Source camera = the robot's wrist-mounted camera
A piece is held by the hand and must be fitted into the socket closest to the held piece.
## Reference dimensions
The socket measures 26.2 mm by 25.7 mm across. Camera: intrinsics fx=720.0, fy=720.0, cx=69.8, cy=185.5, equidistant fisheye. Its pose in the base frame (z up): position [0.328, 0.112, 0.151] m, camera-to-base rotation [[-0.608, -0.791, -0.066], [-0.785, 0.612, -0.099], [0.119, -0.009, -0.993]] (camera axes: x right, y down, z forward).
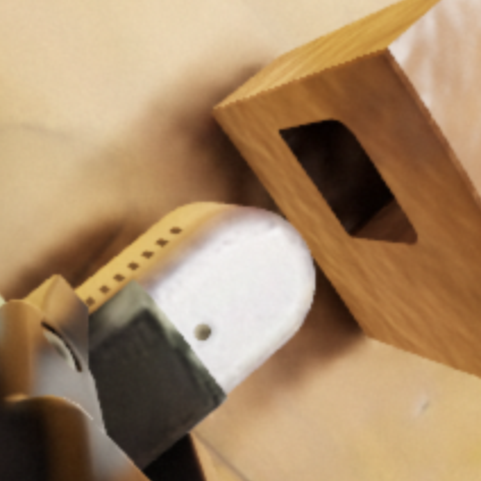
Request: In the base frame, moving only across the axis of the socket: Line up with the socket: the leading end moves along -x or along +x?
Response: -x

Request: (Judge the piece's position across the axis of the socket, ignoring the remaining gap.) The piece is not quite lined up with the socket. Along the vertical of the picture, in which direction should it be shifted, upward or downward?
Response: Downward

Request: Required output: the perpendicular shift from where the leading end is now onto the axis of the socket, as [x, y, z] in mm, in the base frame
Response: [-2.4, 0.0, -0.9]

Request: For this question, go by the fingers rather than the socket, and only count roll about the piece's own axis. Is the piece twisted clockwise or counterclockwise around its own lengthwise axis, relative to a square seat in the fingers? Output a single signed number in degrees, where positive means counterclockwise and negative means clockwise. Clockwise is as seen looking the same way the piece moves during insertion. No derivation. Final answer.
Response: -3

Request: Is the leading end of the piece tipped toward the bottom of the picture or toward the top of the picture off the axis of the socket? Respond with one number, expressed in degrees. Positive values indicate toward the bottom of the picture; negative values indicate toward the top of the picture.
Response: -1

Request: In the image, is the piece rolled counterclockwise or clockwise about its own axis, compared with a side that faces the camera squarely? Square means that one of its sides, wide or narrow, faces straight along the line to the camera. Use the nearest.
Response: Clockwise

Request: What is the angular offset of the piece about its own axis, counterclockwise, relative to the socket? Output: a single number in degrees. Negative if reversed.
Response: -2

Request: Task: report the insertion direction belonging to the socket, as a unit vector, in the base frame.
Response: [0.00, -1.00, 0.00]

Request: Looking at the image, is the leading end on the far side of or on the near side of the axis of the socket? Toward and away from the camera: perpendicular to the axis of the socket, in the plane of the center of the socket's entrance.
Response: Near side

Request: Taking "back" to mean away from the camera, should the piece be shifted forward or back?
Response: back
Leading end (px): (276, 230)
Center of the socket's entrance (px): (346, 183)
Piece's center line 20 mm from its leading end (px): (185, 310)
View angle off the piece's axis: 74°
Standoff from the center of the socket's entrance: 16 mm
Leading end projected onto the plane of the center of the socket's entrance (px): (341, 172)
